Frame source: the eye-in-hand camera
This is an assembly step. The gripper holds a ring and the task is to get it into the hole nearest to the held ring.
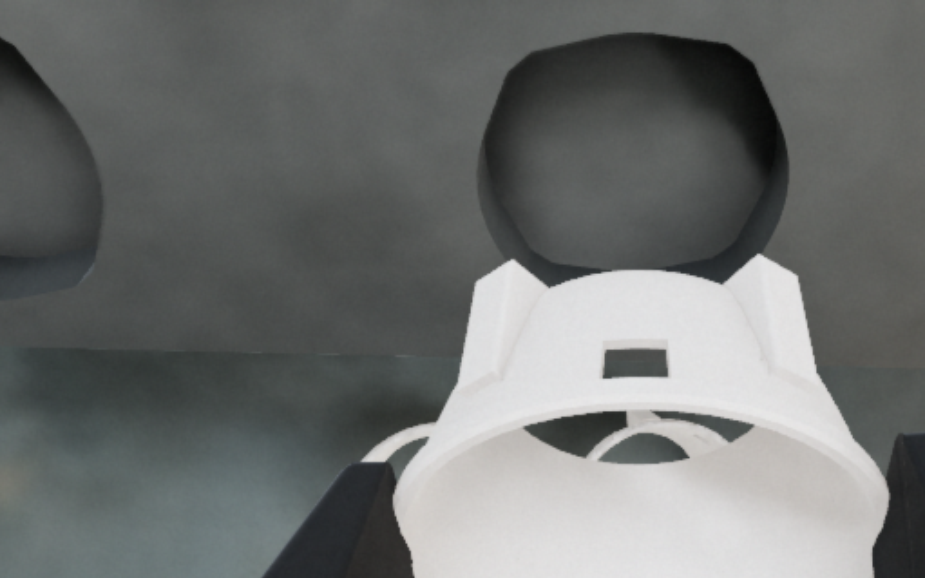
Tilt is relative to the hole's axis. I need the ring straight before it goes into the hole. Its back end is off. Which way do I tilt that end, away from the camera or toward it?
Toward the camera.
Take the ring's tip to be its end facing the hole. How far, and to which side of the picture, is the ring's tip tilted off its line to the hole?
2° to the right
